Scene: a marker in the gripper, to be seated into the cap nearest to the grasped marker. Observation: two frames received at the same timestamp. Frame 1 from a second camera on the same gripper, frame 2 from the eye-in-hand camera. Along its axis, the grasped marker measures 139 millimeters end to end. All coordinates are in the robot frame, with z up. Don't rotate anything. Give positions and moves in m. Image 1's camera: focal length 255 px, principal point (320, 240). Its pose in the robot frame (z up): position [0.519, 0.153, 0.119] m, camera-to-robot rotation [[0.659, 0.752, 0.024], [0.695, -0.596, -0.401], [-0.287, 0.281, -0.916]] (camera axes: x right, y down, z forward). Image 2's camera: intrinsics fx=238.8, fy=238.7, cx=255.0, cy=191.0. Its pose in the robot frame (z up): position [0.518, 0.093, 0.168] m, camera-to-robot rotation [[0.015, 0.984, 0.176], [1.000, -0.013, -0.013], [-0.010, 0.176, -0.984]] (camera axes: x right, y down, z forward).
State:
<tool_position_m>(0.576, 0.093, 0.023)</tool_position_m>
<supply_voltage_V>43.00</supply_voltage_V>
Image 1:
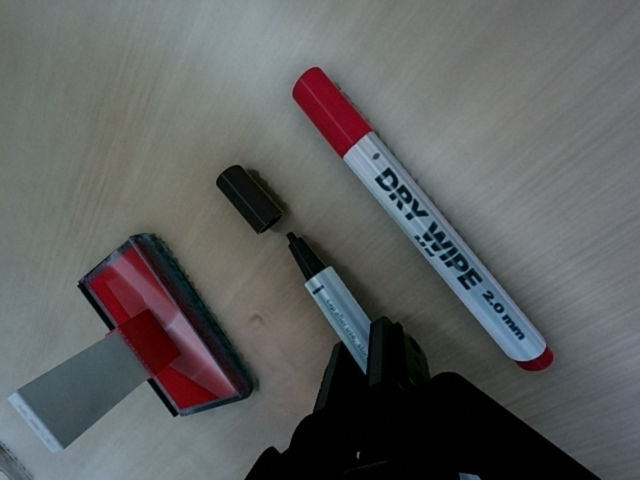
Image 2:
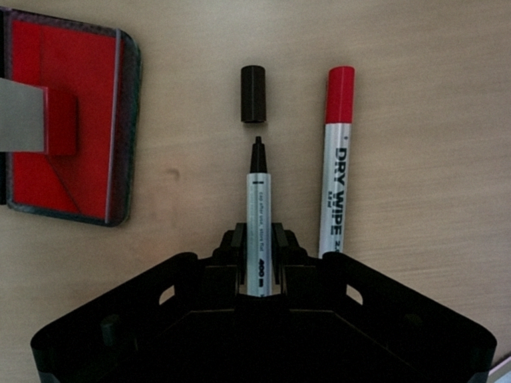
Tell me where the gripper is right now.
(0.576, 0.093, 0.023)
